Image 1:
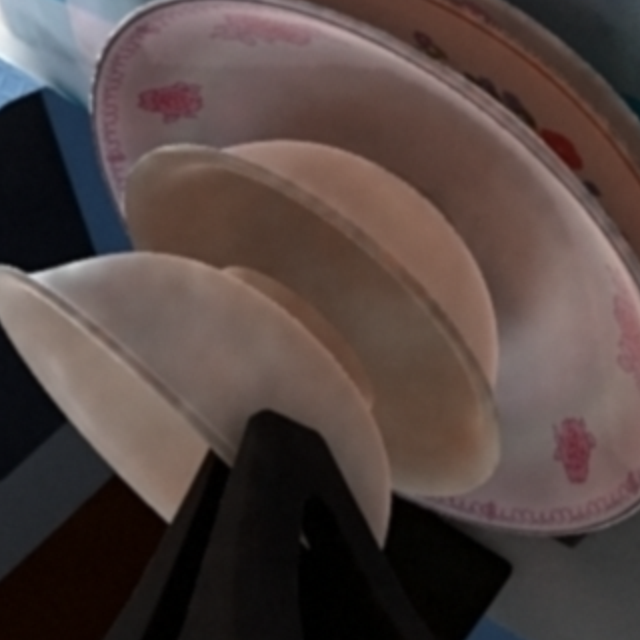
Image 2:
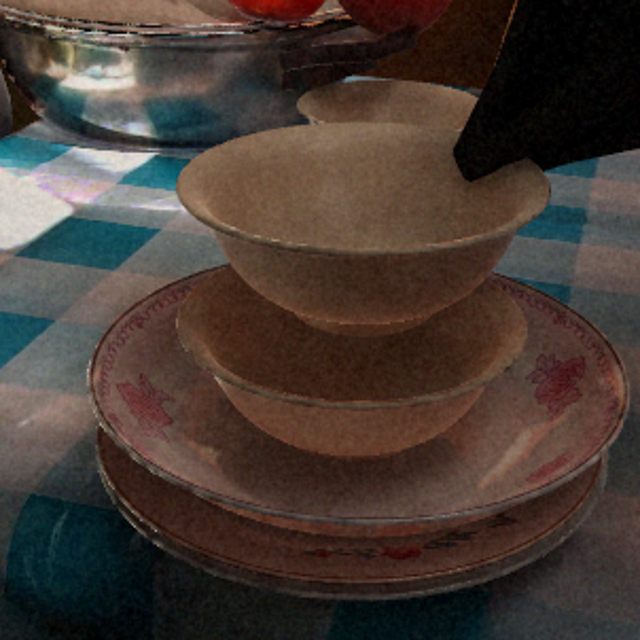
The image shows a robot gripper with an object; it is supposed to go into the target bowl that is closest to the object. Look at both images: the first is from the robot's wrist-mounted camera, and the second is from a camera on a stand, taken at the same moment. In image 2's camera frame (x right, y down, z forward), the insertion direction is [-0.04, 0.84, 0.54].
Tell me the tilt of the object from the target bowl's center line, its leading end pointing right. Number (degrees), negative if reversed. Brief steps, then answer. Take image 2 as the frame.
Leading end at x=363, y=302
30 mm back along its center line: x=363, y=217
If it were straight, that would be at x=366, y=217
The difference has a component of 2.3 px left
At about 3.15 px/mm, that's 2.3 / 3.15 = 0.7 mm
Its rear end leans asin(0.7 / 30) = 1° that way, so its leading end points right
So: 1
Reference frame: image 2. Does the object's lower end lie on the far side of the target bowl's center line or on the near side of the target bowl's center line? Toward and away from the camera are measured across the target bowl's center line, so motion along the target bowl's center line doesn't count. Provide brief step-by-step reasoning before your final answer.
Image 2: leading end at x=363, y=302, target bowl at x=354, y=314
Image 1: leading end at x=290, y=344, target bowl at x=293, y=341
Let g be the gap along the axis, d the offset away from image 2's camera, and s the offset to the right in image 2
s ≈ 2.8 mm
In image 2 it looks 4.2 mm out along the axis: 0.89 g + 0.46 d = 4.2
In image 1 it looks 0.9 mm out along the axis: 0.92 g - 0.31 d - 0.23 s = 0.9
Solving: g = 2.9 mm, d = 3.6 mm
So: far side
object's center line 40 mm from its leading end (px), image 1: x=171, y=464
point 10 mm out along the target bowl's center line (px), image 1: x=266, y=369
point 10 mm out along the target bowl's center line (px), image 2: x=355, y=287
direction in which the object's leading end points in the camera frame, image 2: [-0.01, 0.84, 0.54]
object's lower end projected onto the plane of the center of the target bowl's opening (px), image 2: x=363, y=309
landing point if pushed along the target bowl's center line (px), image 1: x=298, y=336
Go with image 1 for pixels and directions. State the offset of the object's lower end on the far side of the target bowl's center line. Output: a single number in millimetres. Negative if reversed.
-4.5
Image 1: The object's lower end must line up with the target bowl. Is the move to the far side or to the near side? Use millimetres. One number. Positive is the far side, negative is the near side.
4.5
